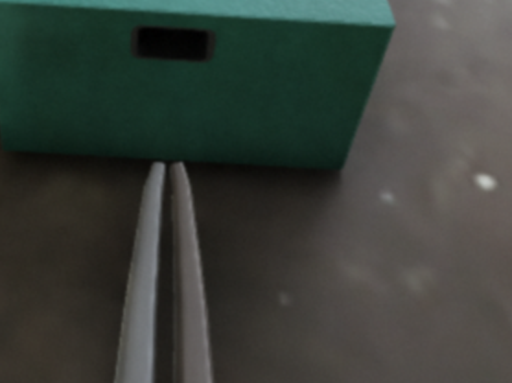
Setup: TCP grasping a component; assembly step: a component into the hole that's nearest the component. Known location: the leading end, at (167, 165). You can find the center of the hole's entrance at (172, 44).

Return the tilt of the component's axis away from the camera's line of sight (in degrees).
56.6

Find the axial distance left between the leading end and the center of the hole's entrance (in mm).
25

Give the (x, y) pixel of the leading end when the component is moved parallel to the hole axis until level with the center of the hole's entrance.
(170, 59)

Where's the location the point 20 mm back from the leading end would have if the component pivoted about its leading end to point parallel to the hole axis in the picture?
(165, 277)

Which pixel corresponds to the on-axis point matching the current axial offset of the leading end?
(170, 149)

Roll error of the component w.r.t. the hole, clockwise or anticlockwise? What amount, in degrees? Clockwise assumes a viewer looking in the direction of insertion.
2.6 degrees anticlockwise

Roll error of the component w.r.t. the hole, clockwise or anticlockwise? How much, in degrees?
2.6 degrees anticlockwise

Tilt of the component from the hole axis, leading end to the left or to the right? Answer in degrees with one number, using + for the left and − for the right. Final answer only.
0.5

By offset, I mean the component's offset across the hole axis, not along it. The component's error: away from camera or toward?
Away from the camera.
